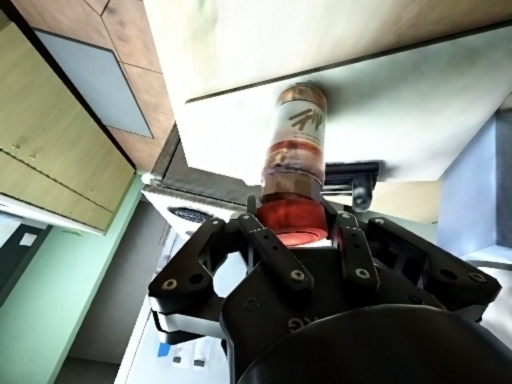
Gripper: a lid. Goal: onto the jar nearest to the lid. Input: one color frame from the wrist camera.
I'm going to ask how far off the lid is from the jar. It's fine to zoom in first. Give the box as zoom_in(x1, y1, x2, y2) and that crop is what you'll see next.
zoom_in(230, 160, 360, 290)
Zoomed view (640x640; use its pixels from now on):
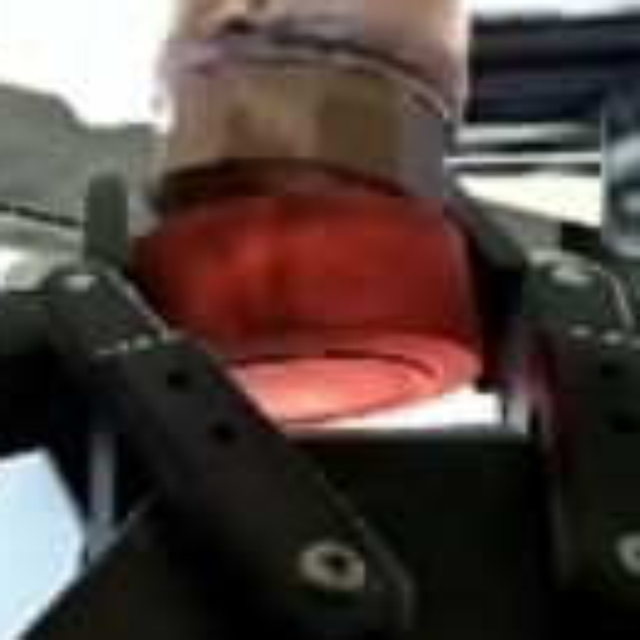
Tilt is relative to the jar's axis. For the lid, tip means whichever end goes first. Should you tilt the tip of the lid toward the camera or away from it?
toward
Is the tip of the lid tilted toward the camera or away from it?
away
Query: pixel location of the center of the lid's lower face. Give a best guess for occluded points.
(284, 267)
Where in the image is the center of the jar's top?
(289, 224)
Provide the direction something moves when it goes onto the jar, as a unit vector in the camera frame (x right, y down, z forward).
[0.18, -0.89, 0.42]
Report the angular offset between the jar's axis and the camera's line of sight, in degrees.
67°
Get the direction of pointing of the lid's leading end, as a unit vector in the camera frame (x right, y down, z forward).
[-0.03, -0.87, 0.48]
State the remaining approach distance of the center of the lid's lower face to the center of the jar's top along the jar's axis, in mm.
6.9 mm
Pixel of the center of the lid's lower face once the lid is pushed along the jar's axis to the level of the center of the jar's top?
(289, 227)
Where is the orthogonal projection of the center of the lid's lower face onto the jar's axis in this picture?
(285, 264)
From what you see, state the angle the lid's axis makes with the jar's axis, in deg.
13°
